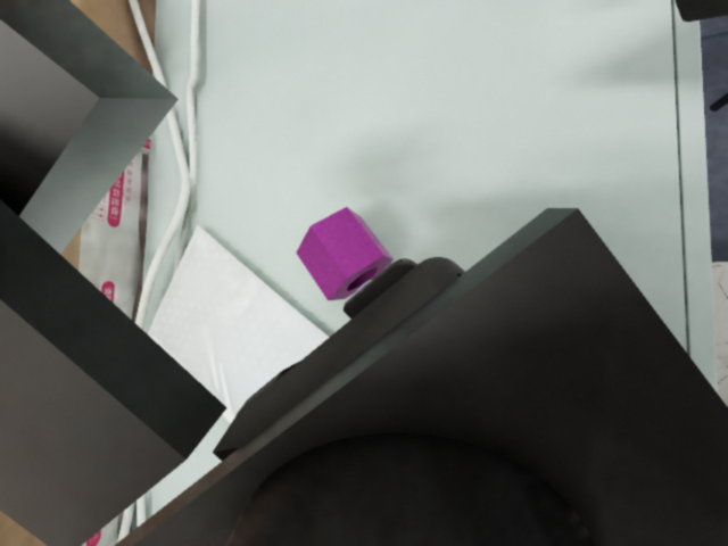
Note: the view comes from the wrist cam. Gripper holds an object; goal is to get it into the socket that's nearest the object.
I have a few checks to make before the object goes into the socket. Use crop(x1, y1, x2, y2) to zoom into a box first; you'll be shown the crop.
crop(290, 220, 410, 340)
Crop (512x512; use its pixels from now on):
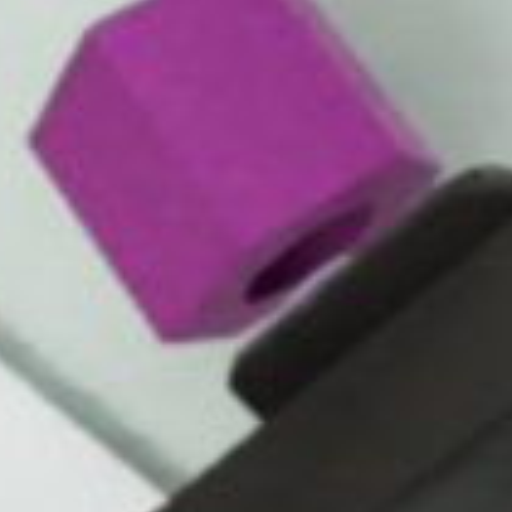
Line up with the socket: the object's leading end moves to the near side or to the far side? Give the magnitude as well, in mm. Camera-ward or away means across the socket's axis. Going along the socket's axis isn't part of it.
Unclear from this view: probably between 4.0 mm to the near side and 8.0 mm to the far side. A closer look or another angle would help.
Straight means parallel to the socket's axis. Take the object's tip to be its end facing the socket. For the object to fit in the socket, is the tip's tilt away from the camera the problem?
Yes
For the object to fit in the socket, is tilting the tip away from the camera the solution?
No
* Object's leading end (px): [325, 279]
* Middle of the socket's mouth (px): [310, 254]
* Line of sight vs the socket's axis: 77.1°
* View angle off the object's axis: 71.1°
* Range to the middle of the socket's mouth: 15.0 cm
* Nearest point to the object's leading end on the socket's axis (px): [326, 277]
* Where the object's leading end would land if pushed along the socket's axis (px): [308, 256]
